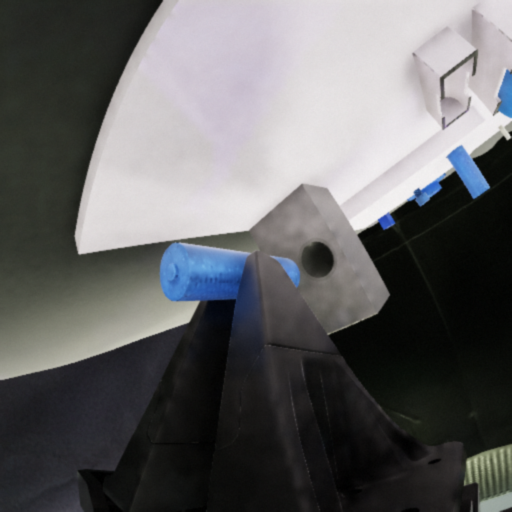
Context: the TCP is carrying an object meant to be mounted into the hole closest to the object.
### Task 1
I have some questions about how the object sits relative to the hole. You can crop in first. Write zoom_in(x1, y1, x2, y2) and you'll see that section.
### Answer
zoom_in(150, 160, 390, 400)
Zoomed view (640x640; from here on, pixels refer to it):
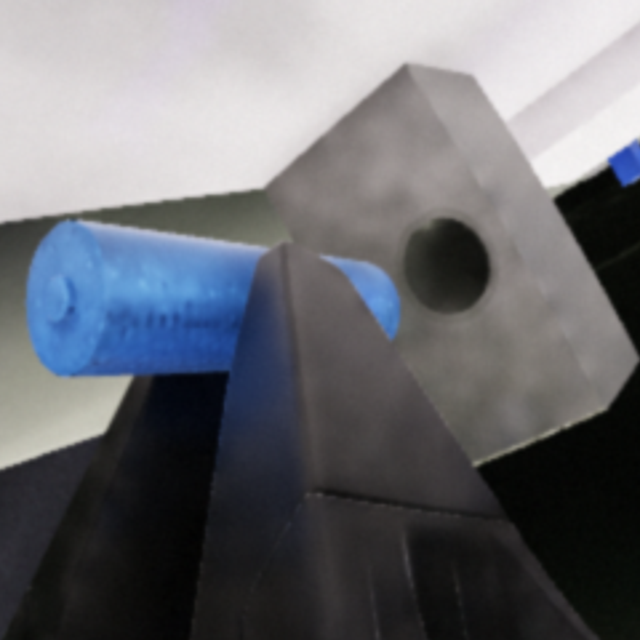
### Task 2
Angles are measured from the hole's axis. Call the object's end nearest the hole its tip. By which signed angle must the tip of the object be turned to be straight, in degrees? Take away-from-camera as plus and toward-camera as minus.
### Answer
-5°
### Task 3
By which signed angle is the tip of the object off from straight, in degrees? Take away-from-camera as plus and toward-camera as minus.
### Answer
+5°
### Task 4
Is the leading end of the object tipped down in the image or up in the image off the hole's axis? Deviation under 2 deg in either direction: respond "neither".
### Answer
Down
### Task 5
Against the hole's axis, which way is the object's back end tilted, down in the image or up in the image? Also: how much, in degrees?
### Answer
Up, 12 deg
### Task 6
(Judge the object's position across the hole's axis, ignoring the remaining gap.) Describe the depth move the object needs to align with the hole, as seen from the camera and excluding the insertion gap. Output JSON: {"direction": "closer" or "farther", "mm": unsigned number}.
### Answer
{"direction": "closer", "mm": 4.1}
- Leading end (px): (359, 312)
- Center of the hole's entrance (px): (445, 266)
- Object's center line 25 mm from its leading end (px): (242, 307)
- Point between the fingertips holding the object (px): (248, 288)
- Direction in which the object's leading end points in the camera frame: [0.63, 0.09, 0.77]
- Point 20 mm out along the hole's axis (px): (383, 288)
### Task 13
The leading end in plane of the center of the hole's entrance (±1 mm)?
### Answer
No
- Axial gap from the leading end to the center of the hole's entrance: 22.0 mm
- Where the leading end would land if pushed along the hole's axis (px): (429, 284)
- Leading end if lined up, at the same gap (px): (376, 290)
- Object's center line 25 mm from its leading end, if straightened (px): (242, 356)
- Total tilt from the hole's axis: 13 deg
